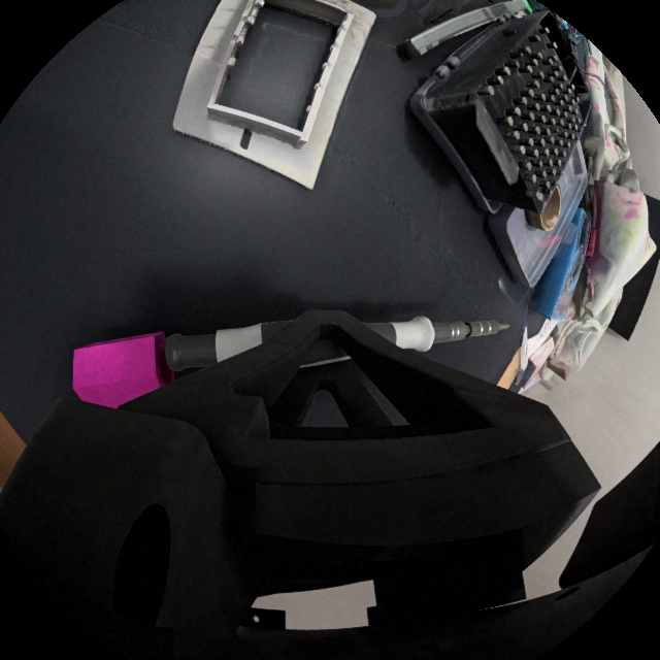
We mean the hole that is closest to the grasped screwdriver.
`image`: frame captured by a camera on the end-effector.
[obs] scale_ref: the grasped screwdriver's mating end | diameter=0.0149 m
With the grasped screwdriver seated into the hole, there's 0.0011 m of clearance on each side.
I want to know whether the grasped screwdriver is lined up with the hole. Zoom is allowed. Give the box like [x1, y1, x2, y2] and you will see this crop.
[100, 260, 270, 430]
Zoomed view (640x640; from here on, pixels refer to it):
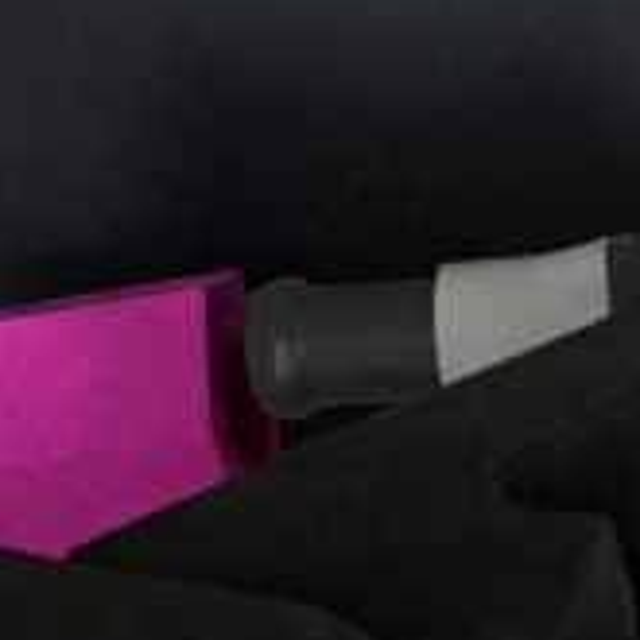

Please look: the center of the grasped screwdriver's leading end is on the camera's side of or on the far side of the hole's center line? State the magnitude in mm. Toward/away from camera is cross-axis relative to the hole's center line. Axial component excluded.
Camera's side, 8 mm

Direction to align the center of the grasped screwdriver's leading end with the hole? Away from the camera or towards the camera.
Away

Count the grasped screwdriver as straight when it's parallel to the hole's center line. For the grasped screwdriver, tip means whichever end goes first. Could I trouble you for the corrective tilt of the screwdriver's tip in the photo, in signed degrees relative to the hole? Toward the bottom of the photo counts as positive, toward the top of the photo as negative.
+4.7°

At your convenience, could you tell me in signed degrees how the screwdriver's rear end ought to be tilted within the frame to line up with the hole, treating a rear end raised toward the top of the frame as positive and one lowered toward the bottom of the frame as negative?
+4.7°

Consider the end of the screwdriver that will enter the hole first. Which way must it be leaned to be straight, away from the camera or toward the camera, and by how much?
Toward the camera, 4.6°

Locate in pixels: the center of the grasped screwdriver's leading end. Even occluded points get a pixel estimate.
[265, 349]

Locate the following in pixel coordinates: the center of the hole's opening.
[246, 400]

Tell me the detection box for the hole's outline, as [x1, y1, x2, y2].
[220, 317, 269, 482]

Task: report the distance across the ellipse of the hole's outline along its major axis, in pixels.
168 px

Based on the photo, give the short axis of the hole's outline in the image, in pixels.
43 px

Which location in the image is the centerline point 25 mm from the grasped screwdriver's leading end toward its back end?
[514, 332]

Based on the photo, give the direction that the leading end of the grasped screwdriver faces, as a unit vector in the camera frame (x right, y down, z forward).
[-0.96, 0.07, -0.26]

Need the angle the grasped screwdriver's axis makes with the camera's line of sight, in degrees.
71.0 degrees

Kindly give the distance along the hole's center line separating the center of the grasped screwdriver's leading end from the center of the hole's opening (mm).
5 mm

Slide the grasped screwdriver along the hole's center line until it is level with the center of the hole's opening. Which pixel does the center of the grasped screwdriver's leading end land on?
[218, 356]

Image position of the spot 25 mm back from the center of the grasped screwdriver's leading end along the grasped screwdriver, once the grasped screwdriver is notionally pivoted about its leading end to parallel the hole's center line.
[513, 311]

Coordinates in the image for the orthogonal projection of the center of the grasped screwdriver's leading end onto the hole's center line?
[289, 393]
